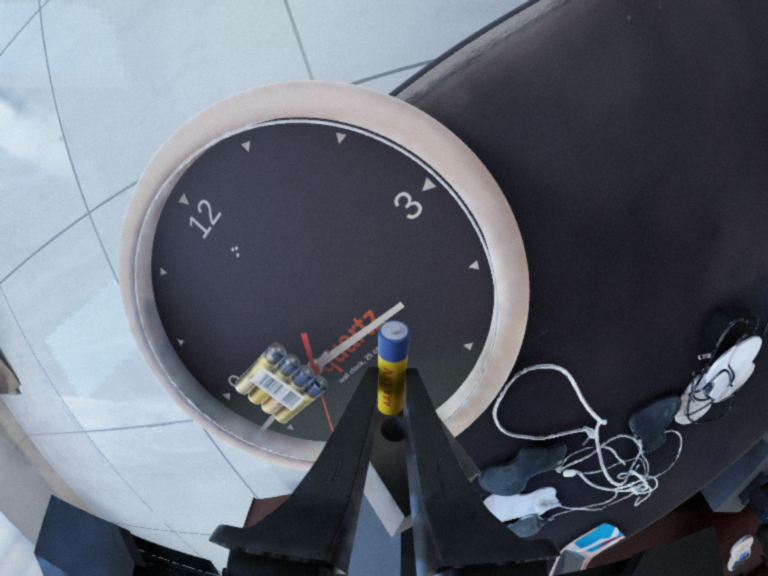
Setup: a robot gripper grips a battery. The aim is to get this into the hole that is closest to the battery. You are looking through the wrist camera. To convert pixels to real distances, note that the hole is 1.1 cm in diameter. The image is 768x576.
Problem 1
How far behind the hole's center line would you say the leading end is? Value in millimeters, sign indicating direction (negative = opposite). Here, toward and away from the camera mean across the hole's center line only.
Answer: 9.0
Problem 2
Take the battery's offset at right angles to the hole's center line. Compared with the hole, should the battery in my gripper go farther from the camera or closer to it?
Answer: It should go closer to the camera.
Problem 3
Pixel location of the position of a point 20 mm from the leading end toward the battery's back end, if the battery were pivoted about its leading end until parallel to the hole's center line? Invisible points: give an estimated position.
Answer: (395, 378)
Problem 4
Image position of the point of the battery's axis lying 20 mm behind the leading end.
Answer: (391, 375)
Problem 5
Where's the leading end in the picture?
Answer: (390, 405)
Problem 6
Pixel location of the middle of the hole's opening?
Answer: (394, 429)
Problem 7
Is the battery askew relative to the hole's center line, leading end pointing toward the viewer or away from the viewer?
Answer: Toward
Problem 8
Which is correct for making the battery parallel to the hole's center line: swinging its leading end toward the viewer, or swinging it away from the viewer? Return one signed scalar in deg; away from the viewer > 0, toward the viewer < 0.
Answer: 3
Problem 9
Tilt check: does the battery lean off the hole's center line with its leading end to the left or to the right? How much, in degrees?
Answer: Right, 4°
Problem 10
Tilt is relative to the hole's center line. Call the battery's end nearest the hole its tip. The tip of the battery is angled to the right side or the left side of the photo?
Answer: It is angled to the right side.
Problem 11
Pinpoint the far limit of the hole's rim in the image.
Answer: (397, 417)
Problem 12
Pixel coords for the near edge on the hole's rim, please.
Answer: (391, 441)
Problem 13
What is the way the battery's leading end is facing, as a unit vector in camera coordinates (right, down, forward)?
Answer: [-0.02, 0.79, 0.61]
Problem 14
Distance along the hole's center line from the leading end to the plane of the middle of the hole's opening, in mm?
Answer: 2.7 mm
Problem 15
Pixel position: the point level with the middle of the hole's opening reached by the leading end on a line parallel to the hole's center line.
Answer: (389, 408)
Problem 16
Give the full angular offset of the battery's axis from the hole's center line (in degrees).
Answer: 6°
